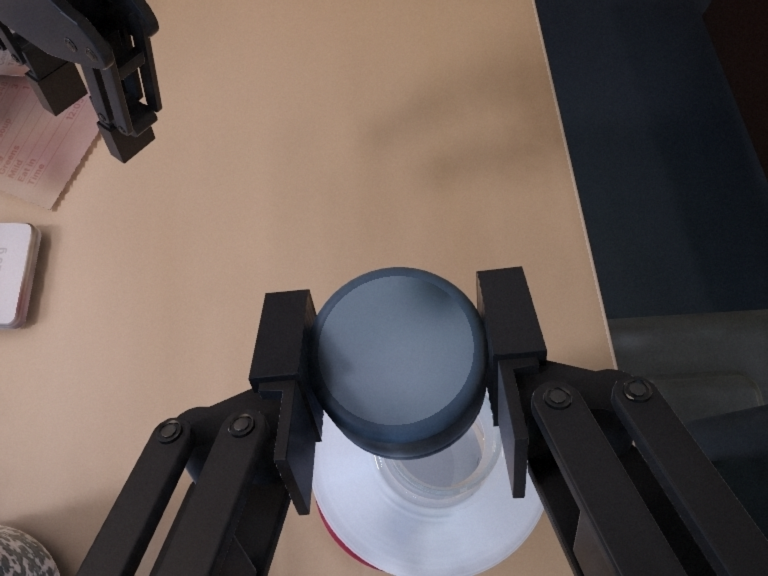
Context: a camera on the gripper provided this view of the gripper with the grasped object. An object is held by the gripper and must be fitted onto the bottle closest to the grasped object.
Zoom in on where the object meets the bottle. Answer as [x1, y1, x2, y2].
[210, 240, 510, 540]
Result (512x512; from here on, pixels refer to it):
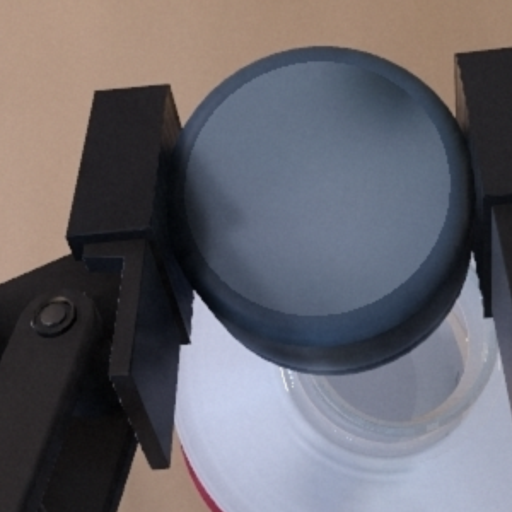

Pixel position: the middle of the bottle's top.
(400, 329)

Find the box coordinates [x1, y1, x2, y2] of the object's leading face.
[195, 105, 472, 376]

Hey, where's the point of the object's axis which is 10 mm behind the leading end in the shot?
(322, 206)

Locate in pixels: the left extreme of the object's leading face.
(194, 237)

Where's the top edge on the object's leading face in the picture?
(331, 105)

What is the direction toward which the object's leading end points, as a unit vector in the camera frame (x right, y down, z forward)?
[0.12, 0.41, 0.90]

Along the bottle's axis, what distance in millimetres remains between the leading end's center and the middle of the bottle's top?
Can't tell exactly when looking along the axis: roughly 10 to 24 mm. A side view would help.

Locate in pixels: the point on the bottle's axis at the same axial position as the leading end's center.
(416, 315)

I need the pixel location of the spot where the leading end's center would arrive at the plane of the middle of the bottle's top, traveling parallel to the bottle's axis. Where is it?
(326, 257)

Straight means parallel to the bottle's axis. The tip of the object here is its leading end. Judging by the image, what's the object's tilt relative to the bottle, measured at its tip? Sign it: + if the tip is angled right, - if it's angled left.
6.8°

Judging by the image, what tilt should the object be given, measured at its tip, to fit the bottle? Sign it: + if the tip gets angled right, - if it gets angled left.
-6.8°

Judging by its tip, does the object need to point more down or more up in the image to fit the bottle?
up

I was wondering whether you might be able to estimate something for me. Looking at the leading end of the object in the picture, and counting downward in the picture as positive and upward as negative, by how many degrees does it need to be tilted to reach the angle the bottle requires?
-5.8°

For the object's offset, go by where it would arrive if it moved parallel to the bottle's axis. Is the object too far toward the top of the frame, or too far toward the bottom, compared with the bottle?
Too far toward the top

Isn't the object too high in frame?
Yes

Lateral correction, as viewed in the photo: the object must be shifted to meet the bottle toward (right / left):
Right

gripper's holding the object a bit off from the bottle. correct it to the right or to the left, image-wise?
to the right
